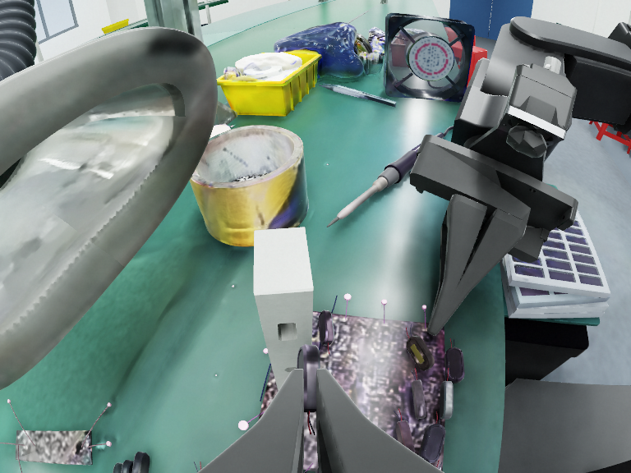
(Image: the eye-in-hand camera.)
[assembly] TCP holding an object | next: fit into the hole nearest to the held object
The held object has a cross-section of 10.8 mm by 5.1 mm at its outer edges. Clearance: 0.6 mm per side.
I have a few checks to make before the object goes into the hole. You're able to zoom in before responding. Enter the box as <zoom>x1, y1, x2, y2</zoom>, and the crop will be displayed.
<zoom>220, 270, 420, 470</zoom>
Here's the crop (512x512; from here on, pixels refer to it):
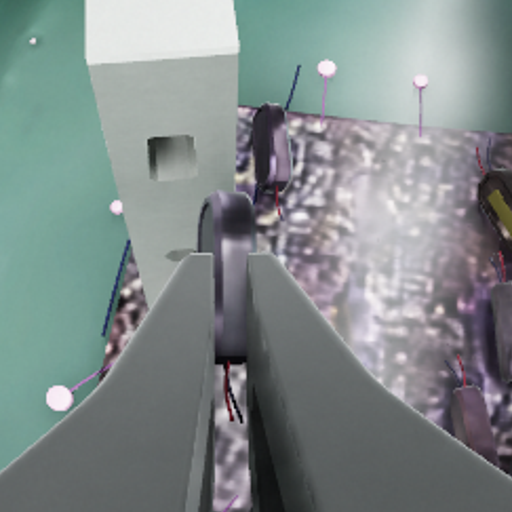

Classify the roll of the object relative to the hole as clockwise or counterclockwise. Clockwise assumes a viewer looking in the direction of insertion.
Clockwise

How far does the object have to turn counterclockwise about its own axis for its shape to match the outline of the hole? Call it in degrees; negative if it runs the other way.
13.9

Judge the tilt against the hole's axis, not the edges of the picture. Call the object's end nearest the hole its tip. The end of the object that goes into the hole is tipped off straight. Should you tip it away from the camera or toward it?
away

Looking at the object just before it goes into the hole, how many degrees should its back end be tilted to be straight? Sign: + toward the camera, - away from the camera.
+5.2°

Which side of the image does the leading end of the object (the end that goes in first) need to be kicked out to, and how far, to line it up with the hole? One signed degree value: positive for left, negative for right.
5.6°

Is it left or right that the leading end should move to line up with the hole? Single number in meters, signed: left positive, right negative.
0.0062

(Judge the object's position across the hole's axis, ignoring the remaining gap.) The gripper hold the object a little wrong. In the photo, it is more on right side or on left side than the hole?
Right side

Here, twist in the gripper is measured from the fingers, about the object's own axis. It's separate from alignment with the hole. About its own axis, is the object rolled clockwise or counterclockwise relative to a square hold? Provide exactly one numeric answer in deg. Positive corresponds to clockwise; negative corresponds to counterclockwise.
13.6

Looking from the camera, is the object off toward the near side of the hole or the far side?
Far side

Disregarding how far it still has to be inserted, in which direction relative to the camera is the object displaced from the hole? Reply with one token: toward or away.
away

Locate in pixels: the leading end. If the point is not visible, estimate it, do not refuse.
(224, 194)

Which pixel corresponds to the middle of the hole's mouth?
(171, 159)

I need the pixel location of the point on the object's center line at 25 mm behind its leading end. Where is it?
(227, 393)

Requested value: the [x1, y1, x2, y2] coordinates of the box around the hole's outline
[143, 134, 197, 181]

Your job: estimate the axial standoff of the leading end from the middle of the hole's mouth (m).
0.0050 m

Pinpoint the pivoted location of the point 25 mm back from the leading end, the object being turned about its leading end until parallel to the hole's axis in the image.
(249, 388)

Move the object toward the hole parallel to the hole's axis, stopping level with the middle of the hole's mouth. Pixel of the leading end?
(220, 160)
